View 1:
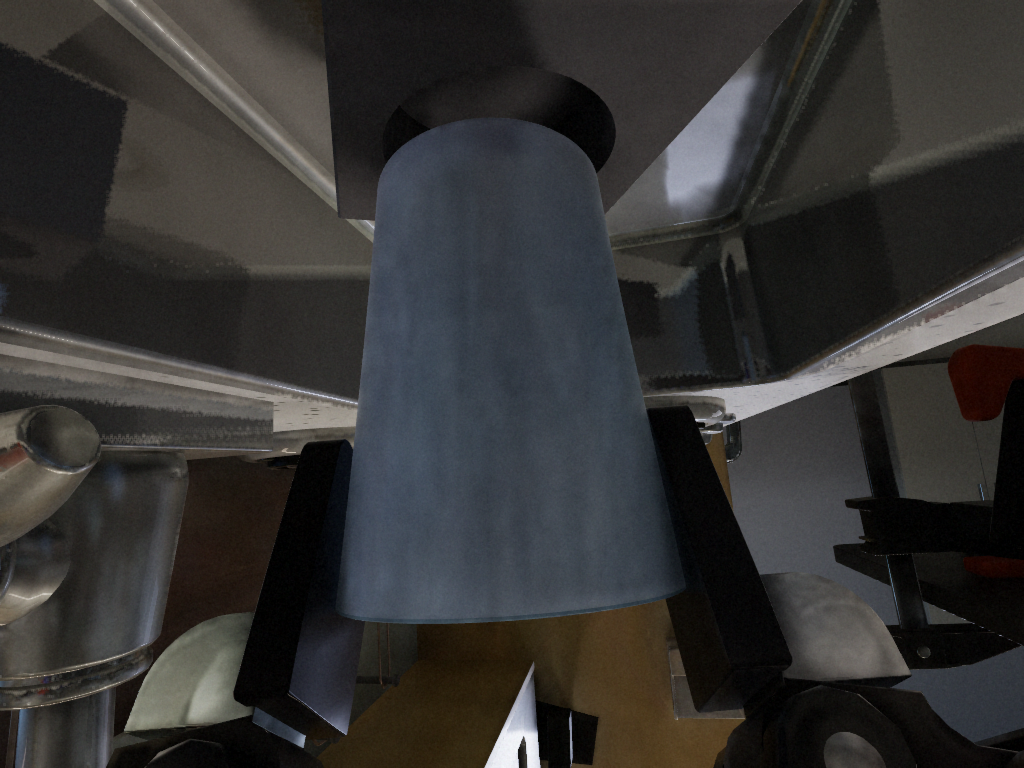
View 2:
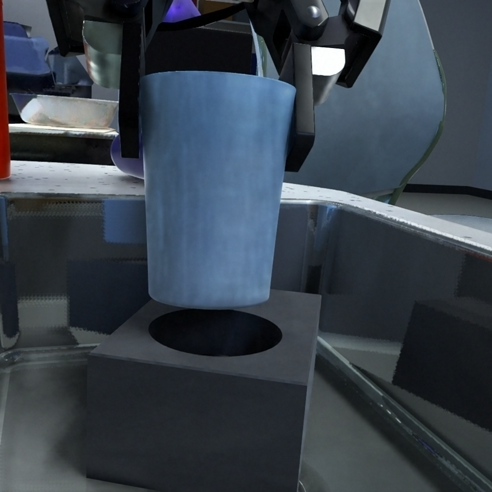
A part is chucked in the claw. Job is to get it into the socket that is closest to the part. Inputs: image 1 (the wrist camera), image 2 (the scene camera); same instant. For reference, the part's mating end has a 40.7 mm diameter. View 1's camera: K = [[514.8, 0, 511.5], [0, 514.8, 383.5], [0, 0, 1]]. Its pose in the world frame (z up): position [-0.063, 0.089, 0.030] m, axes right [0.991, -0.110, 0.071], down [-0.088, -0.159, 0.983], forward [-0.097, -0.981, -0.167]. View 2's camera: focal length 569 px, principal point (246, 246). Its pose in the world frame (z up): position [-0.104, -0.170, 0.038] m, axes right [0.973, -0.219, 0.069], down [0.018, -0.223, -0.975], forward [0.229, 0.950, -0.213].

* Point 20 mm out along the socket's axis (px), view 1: (507, 253)
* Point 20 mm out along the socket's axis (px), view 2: (219, 269)
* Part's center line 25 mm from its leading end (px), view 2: (212, 219)
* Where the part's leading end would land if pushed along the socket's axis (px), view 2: (207, 326)
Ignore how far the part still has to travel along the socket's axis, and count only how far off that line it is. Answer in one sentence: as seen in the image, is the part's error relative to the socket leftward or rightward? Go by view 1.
Its error is leftward.
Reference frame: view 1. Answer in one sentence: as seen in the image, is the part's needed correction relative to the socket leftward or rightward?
Its needed correction is rightward.
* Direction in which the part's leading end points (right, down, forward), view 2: [-0.05, 0.99, 0.11]
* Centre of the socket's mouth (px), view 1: (499, 154)
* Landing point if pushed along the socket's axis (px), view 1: (485, 145)
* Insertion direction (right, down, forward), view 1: [-0.07, -0.98, 0.17]
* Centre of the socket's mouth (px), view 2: (215, 329)
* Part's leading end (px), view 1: (488, 196)
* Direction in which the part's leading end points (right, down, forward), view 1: [-0.06, -0.96, 0.27]
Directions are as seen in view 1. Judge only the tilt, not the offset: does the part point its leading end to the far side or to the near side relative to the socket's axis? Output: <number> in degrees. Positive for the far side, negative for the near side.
6
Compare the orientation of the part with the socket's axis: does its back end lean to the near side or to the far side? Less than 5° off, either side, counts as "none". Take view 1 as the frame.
Near side
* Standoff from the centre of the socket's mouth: 10.1 mm
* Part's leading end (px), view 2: (209, 297)
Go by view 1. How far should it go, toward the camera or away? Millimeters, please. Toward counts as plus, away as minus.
-2.9 mm
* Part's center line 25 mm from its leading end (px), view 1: (496, 325)
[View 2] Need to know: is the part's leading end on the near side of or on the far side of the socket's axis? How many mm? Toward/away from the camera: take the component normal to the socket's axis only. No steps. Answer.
2.7 mm to the far side
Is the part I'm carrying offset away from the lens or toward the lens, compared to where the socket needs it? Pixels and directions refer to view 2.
It's offset away from the lens.
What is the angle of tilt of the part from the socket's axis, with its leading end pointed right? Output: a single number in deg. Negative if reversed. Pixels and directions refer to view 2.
1
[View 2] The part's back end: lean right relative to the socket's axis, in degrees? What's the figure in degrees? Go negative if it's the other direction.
-1
